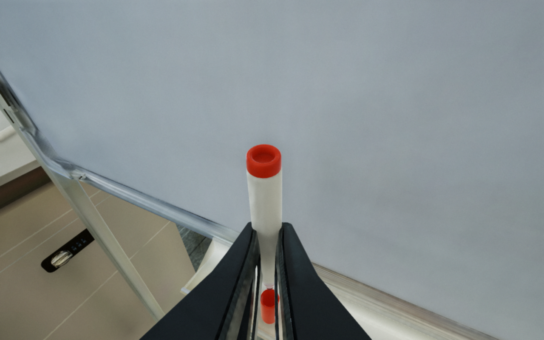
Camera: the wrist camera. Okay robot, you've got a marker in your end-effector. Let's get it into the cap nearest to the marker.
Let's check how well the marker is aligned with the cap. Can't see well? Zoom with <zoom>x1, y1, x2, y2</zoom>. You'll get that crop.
<zoom>240, 220, 340, 320</zoom>
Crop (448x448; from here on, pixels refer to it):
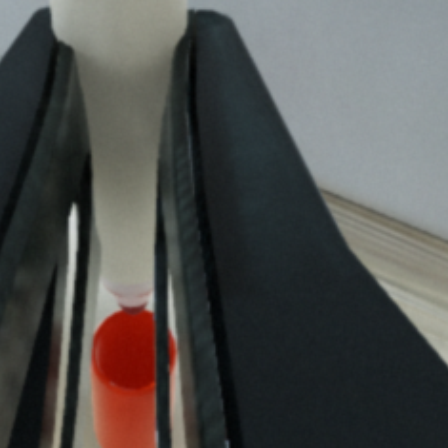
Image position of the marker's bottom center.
x=133, y=308
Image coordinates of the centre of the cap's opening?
x=133, y=349
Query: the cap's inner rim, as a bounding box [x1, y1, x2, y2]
[96, 312, 169, 388]
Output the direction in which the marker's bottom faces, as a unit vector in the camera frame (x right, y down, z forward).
[0.01, 0.73, 0.69]
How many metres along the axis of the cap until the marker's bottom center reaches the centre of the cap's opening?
0.003 m
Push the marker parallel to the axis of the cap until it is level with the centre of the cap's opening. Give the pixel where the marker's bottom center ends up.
x=133, y=319
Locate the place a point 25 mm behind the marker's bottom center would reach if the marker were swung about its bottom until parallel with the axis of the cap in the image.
x=130, y=199
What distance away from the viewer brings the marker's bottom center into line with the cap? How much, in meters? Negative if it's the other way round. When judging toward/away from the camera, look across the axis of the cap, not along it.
-0.004
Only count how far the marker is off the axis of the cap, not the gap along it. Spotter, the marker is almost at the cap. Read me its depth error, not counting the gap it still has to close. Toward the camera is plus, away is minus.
-4 mm
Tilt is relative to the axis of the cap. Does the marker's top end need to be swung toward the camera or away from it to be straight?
The top end needs to be swung away from the camera.
